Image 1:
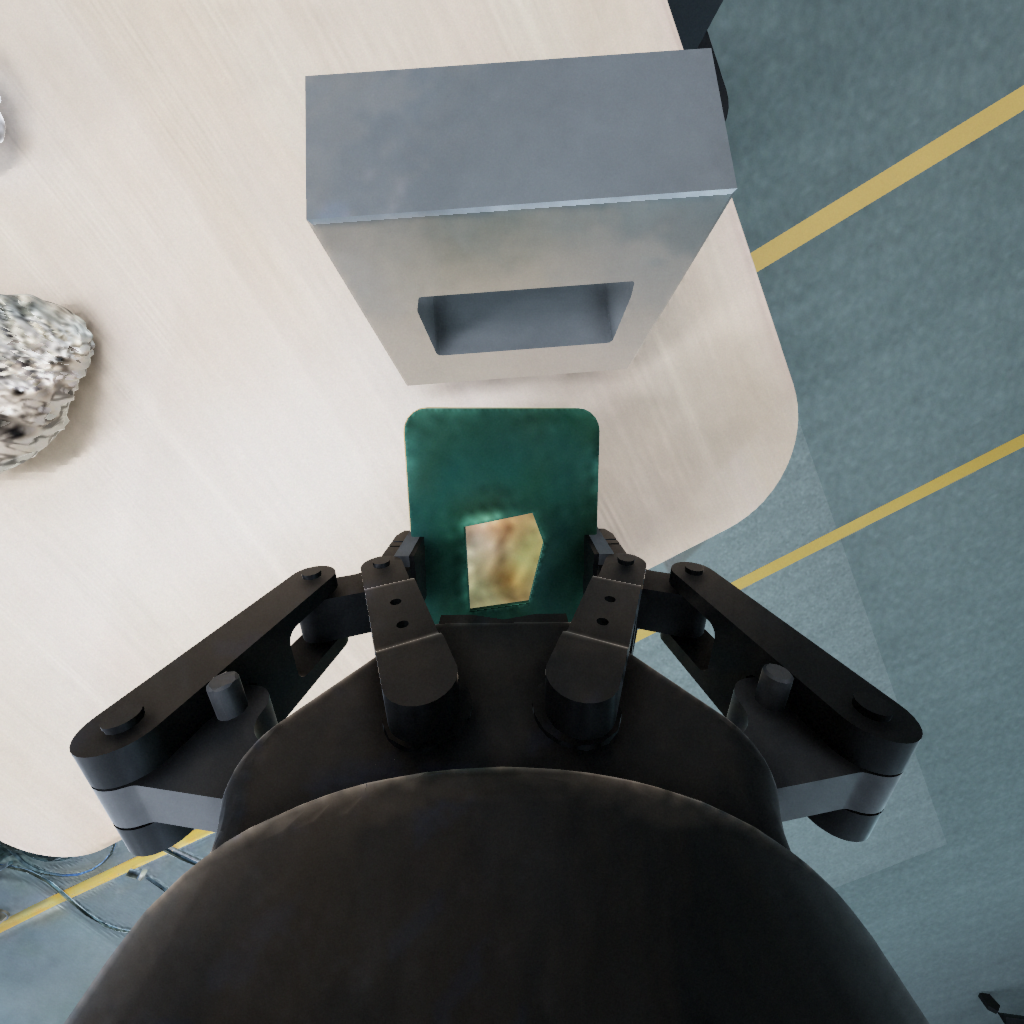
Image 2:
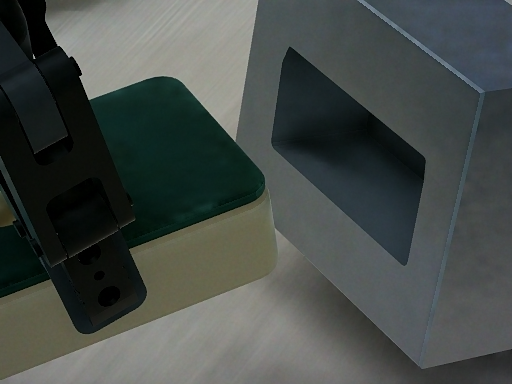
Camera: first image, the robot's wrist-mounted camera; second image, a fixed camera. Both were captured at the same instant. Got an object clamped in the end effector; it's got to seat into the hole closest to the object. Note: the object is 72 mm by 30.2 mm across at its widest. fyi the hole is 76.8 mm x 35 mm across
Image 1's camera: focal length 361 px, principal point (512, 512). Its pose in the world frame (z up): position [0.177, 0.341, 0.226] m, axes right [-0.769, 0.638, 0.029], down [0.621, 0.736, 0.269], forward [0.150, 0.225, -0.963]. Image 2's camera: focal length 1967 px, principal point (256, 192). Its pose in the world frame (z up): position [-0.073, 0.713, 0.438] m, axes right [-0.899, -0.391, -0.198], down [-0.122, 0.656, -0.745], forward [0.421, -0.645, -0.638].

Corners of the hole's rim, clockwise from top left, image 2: (285, 42), (429, 160), (405, 268), (268, 144)
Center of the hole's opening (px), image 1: (524, 323)
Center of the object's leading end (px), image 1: (501, 409)

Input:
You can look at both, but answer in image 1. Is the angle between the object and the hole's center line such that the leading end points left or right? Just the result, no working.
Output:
Right

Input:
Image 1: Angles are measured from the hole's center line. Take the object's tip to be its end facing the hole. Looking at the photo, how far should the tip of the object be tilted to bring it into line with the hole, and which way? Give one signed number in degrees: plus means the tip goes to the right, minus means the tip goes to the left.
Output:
-4°
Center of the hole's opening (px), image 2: (343, 151)
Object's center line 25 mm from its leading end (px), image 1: (502, 474)

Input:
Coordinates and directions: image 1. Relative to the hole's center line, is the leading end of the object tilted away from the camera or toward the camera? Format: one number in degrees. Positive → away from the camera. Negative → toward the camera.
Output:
-16

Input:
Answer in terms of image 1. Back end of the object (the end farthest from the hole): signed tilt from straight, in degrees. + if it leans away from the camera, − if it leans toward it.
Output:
16°
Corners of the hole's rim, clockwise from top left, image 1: (412, 297), (639, 280), (611, 342), (434, 356)
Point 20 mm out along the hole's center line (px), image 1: (529, 371)
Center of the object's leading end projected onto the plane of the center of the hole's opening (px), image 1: (495, 334)
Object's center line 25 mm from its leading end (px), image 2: (152, 192)

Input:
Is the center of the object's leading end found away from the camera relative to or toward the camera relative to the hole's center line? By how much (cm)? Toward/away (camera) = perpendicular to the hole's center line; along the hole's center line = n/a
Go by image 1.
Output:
0.51 cm away

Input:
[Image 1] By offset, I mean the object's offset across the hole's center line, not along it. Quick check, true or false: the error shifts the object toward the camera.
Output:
False
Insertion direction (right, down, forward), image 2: [0.85, -0.13, 0.51]

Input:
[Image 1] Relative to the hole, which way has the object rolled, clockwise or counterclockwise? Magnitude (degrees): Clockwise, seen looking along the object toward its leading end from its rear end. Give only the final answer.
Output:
0 degrees
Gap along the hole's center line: 3.16 cm

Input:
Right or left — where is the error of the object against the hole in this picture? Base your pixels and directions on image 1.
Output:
Left

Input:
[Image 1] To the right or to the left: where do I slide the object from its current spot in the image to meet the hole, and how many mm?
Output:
To the right, 11.8 mm
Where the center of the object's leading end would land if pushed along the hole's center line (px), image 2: (319, 150)
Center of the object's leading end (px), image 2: (229, 163)

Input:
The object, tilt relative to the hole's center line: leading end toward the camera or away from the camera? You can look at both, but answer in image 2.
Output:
Toward
